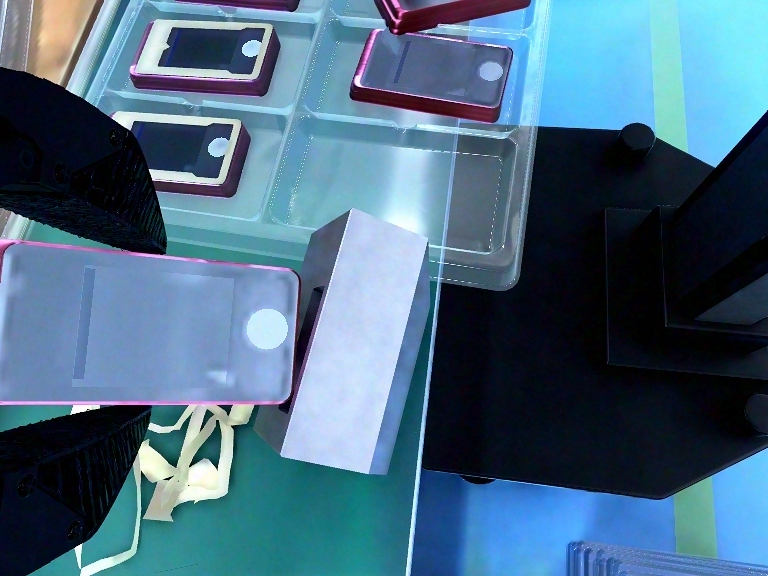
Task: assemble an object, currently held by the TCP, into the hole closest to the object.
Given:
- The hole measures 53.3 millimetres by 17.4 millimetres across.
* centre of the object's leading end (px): [293, 335]
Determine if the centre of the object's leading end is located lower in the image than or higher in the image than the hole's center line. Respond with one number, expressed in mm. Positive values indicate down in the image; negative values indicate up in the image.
-4
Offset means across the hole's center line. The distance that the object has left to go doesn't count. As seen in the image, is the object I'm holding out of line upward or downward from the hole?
upward
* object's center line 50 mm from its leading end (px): [157, 328]
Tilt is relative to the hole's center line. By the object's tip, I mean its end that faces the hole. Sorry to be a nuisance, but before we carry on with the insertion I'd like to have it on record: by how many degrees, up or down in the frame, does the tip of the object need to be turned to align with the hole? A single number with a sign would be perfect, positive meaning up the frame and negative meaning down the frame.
-13°
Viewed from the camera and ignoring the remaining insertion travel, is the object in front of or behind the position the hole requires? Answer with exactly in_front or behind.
in_front
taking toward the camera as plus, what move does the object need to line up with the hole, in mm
-6 mm
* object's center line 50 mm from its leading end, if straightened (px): [164, 298]
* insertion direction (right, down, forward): [0.88, 0.31, 0.36]
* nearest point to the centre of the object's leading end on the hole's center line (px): [287, 343]
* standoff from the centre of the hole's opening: 6 mm
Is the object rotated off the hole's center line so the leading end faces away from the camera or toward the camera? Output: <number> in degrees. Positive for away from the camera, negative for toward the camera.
1
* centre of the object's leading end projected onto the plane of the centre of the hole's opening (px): [307, 339]
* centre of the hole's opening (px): [301, 347]
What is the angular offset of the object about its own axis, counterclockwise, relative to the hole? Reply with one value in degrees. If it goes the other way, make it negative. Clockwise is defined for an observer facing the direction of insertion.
-1
